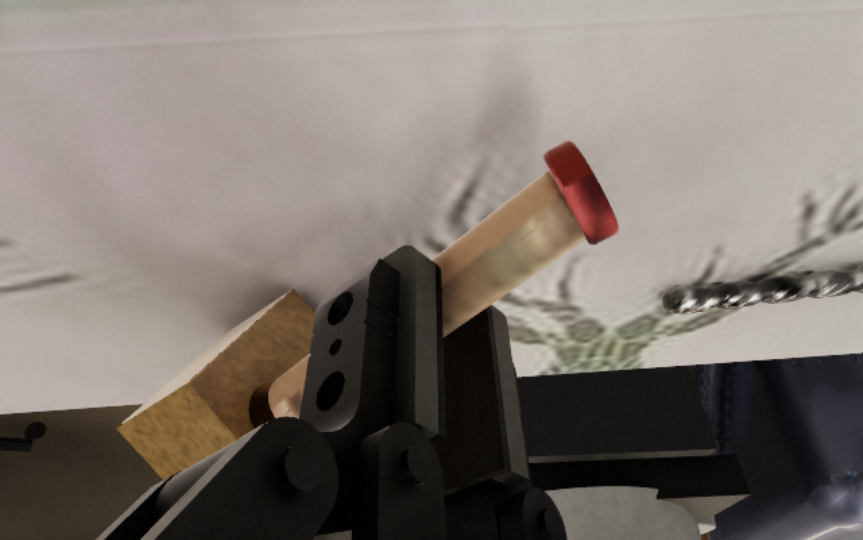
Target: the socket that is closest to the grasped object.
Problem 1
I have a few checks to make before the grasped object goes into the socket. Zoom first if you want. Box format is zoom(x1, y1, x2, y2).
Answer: zoom(200, 350, 340, 490)
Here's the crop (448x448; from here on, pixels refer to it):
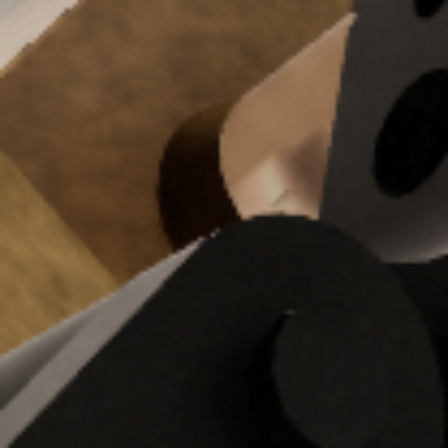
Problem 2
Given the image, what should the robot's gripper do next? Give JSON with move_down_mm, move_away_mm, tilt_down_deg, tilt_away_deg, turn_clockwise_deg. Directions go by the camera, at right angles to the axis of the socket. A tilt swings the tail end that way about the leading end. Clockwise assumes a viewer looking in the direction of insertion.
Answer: {"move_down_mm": -0.1, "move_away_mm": 0.9, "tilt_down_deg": 7, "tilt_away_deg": -6, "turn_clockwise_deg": 0}
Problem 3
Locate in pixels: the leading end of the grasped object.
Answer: (293, 179)
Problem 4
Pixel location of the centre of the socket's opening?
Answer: (245, 202)
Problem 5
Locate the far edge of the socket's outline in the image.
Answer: (316, 166)
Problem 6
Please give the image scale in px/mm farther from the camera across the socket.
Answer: 11.0
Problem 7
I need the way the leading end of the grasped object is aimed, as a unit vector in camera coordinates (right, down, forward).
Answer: [-0.73, 0.55, 0.40]
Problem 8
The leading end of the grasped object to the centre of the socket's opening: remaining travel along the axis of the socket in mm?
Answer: 6.6 mm
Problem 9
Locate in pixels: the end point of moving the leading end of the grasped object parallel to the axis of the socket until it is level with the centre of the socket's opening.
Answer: (237, 208)
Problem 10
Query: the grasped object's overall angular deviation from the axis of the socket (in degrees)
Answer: 9
